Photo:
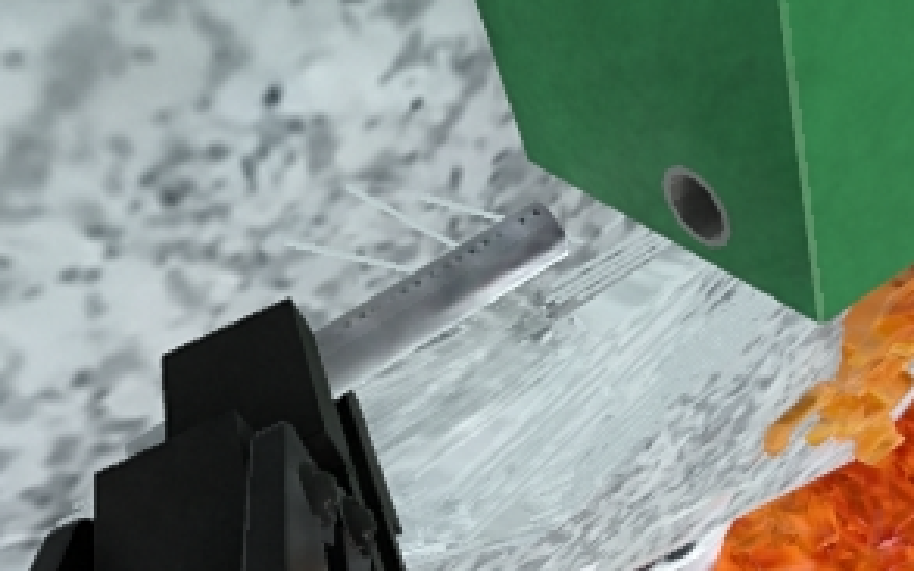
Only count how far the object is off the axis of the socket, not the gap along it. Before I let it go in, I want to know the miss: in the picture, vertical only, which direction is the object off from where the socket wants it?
Up
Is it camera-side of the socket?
No.
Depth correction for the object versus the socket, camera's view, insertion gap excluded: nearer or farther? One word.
nearer
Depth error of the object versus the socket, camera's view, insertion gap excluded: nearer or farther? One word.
farther
